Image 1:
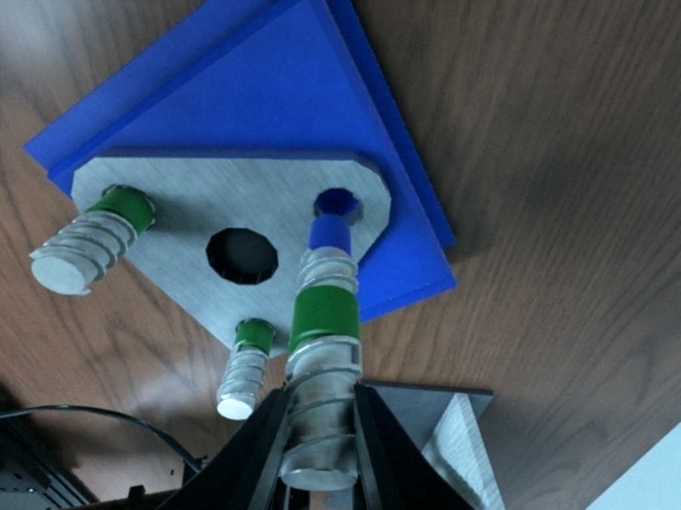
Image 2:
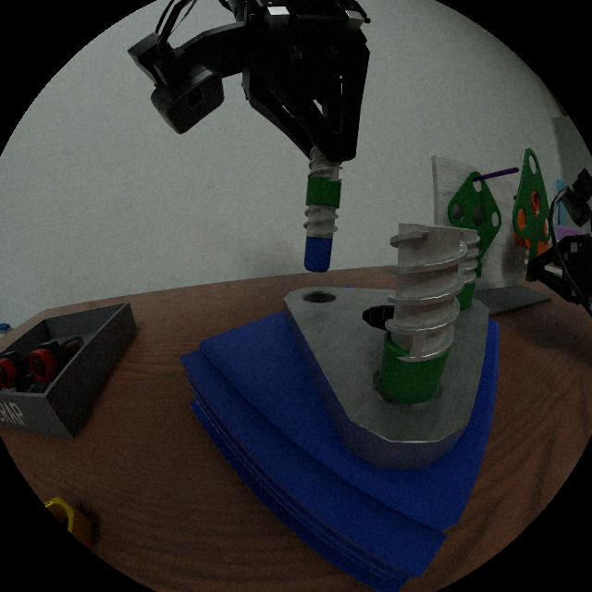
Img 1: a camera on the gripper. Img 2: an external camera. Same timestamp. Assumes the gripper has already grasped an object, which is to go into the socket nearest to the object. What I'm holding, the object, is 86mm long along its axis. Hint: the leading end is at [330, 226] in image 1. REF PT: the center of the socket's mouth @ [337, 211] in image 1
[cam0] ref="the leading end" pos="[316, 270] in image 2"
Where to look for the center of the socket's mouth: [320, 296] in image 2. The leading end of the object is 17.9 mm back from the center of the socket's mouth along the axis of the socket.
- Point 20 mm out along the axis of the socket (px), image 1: [336, 235]
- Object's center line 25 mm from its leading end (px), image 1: [328, 273]
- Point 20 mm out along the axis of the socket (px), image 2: [319, 266]
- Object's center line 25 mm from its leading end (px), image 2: [320, 229]
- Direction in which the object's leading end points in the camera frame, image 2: [-0.08, 0.95, 0.29]
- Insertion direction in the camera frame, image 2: [0.05, 0.95, 0.32]
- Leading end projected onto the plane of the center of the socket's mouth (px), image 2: [316, 298]
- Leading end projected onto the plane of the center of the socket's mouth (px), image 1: [331, 205]
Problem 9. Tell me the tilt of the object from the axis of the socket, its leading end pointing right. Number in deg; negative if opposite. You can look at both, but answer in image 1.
0
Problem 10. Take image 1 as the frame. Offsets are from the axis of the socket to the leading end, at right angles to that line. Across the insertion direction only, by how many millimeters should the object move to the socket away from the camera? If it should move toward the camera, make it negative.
+2.8 mm
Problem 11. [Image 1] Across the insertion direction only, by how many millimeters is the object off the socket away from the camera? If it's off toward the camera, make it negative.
-2.8 mm
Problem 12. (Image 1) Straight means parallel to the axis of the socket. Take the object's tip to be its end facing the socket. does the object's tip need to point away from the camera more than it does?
yes
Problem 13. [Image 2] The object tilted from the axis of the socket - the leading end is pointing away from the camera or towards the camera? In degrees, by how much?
2° towards
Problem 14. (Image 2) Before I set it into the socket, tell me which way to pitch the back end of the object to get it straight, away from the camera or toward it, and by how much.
Toward the camera by 2°
